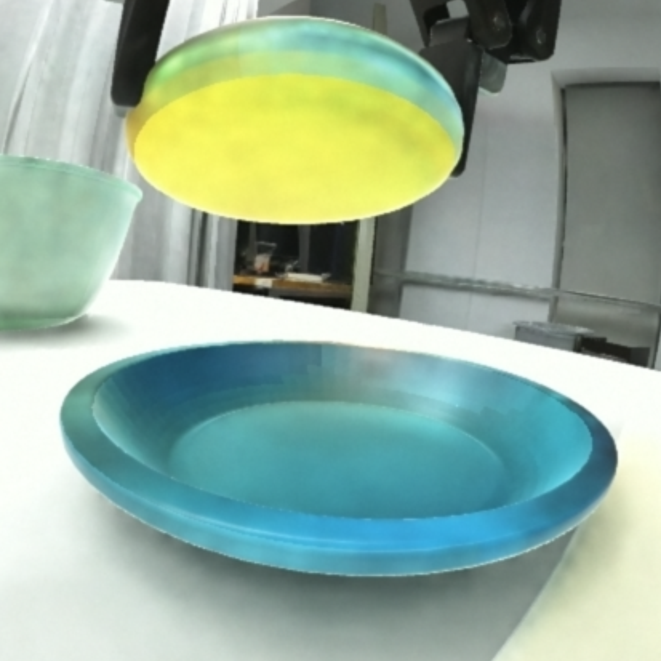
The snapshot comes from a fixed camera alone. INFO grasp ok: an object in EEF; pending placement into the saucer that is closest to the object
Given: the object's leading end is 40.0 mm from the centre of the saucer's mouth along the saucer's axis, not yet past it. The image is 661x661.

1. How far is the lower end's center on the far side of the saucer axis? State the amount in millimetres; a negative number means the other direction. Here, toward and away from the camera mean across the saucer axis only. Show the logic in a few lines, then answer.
Lower end at (296, 180), saucer at (355, 387)
Gap along the axis ≈ 40.0 mm
Pushed straight in, it lands at (281, 361)
Its miss has a component of 19.3 px farther from the camera
Scale that way ≈ 1.14 px/mm
Offset = 19.3 / 1.14 = 16.9 mm
=> 16.9
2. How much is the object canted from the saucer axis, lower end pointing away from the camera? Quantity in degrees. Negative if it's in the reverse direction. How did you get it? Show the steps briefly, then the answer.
Lower end at (296, 180)
10 mm back along its center line: (296, 142)
If it were straight, that would be at (300, 138)
The difference has a component of 3.0 px farther from the camera
At about 1.41 px/mm, that's 3.0 / 1.41 = 2.1 mm
Its back end leans asin(2.1 / 10) = 12° that way, so its lower end points closer to the camera
=> -12
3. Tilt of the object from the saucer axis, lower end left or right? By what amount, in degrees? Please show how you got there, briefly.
Lower end at (296, 180)
10 mm back along its center line: (296, 142)
If it were straight, that would be at (300, 138)
The difference has a component of 4.7 px left
At about 4.48 px/mm, that's 4.7 / 4.48 = 1.0 mm
Its back end leans asin(1.0 / 10) = 6° that way, so its lower end points right
=> right, 6°
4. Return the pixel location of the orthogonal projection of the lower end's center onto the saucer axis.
(375, 167)
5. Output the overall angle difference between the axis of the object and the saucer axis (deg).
14°
